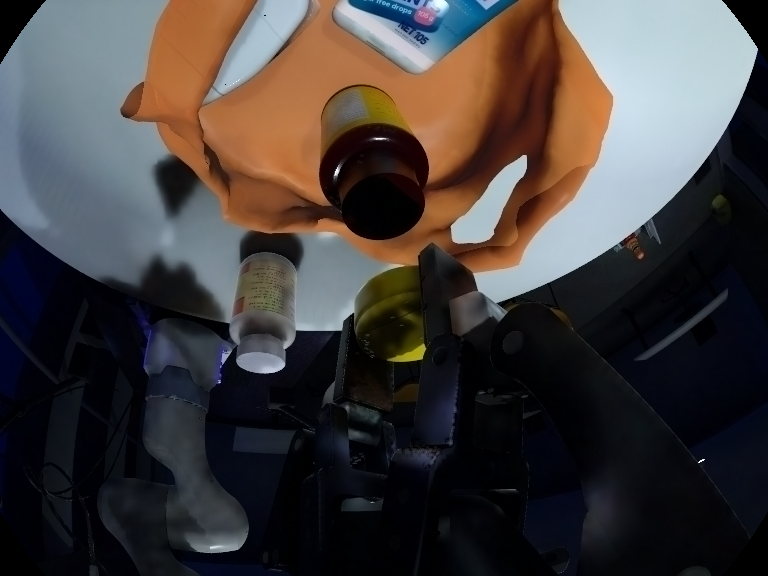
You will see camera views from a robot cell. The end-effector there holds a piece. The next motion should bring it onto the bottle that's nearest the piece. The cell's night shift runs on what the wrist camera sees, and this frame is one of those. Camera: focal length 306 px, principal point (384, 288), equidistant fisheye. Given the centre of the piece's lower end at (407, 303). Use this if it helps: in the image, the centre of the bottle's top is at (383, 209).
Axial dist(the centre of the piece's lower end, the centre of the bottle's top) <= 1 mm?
no
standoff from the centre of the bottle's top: 30 mm
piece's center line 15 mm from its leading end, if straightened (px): (415, 337)
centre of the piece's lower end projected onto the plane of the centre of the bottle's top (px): (393, 247)
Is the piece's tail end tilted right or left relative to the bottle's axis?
left
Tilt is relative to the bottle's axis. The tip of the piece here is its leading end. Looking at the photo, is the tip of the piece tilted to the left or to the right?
To the right.
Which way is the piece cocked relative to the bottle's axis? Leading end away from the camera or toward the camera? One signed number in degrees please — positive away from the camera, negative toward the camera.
+3.3
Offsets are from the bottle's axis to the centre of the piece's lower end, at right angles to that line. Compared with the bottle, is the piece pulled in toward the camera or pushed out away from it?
Pushed out
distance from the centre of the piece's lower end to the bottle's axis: 22 mm
